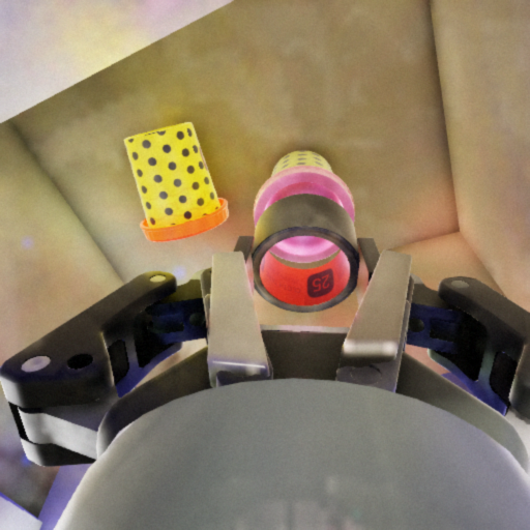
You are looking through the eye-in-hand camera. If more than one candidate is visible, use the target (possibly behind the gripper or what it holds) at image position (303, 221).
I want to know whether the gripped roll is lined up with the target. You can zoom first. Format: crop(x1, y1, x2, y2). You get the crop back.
crop(220, 150, 390, 320)
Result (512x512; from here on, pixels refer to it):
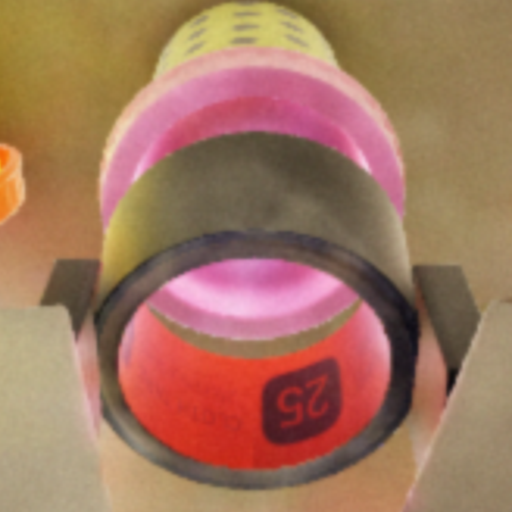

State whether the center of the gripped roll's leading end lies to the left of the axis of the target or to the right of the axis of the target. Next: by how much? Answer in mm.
0 mm

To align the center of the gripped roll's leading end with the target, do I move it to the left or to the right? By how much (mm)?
0 mm

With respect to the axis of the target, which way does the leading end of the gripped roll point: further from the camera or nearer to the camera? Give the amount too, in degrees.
Nearer, 5°

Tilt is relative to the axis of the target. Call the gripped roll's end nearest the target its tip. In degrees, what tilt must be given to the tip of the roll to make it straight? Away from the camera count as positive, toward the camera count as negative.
+5°

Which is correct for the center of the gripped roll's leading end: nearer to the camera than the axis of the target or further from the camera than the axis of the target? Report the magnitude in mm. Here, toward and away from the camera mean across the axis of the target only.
Nearer, 1 mm

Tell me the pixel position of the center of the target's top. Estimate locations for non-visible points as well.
(251, 215)

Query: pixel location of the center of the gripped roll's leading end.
(252, 263)

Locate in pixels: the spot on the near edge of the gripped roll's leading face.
(247, 129)

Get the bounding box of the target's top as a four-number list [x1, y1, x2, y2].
[101, 71, 404, 341]

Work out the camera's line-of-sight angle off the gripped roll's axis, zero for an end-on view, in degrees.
34°

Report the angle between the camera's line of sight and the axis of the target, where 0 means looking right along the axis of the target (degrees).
27°

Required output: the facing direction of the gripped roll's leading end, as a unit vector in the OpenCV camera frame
[0.07, -0.62, 0.78]

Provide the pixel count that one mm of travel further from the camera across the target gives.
5.4

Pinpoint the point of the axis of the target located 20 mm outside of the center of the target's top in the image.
(253, 275)

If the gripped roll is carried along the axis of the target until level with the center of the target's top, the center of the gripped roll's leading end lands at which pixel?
(250, 210)

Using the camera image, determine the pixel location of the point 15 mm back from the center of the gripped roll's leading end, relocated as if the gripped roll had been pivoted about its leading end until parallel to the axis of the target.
(254, 314)

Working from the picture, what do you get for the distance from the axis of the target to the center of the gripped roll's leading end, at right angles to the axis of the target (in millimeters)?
1 mm

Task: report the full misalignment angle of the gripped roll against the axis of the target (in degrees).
5°
